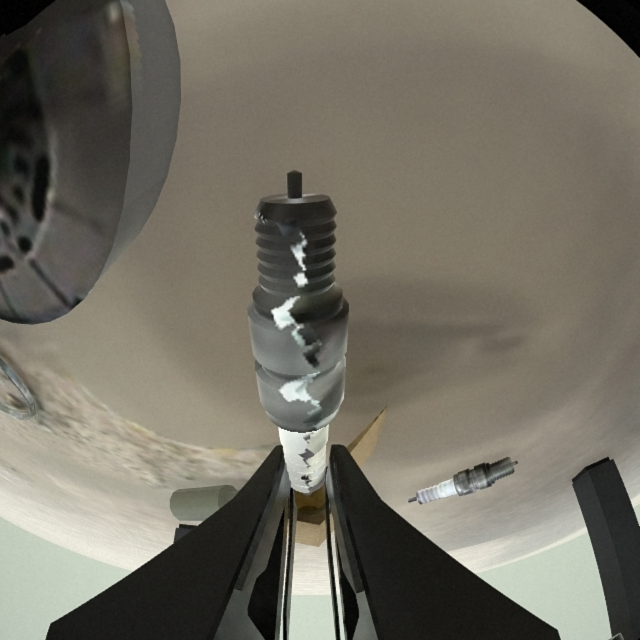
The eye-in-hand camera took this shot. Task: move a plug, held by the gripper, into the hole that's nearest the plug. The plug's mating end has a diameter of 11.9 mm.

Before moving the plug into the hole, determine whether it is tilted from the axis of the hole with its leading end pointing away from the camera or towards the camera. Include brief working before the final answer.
Leading end at (307,491)
50 mm back along its center line: (300,368)
If it were straight, that would be at (302,399)
The difference has a component of 33.0 px away from the camera
At about 4.0 px/mm, that's 33.0 / 4.0 = 8.2 mm
Its tail end leans asin(8.2 / 50) = 9° that way, so its leading end points towards the camera
Answer: Towards

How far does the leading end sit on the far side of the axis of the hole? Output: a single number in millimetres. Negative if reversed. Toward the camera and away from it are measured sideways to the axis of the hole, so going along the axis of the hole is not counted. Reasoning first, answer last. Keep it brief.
Leading end at (307,491), hole at (307,493)
Gap along the axis ≈ 14.9 mm
Pushed straight in, it lands at (308,505)
Its miss has a component of 12.1 px towards the camera
Scale that way ≈ 2.57 px/mm
Offset = 12.1 / 2.57 = 4.7 mm
Answer: -4.7

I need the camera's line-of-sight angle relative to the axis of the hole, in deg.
19
